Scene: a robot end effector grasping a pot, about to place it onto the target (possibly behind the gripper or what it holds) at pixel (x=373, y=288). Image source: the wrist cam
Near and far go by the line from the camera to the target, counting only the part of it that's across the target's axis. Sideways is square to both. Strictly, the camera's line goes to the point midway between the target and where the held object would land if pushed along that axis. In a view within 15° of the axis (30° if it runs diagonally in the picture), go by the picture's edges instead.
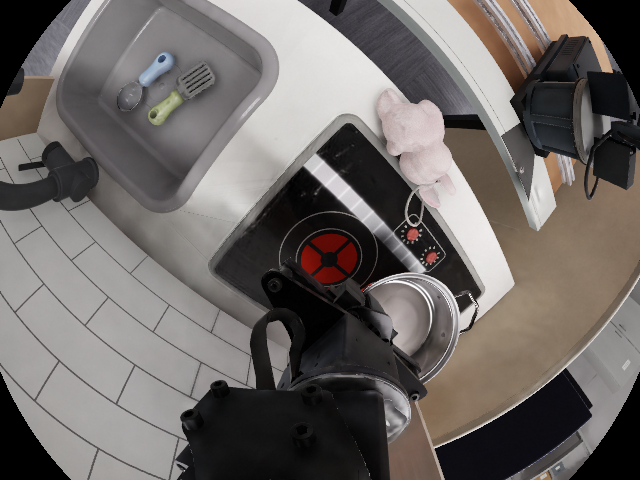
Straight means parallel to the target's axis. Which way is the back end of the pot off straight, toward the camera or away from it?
Toward the camera, by 22°.

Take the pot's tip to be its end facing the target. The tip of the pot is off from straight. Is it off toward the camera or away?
away

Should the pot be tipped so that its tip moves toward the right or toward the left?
Its tip should move toward the right.

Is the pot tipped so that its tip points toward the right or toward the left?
Its tip points toward the left.
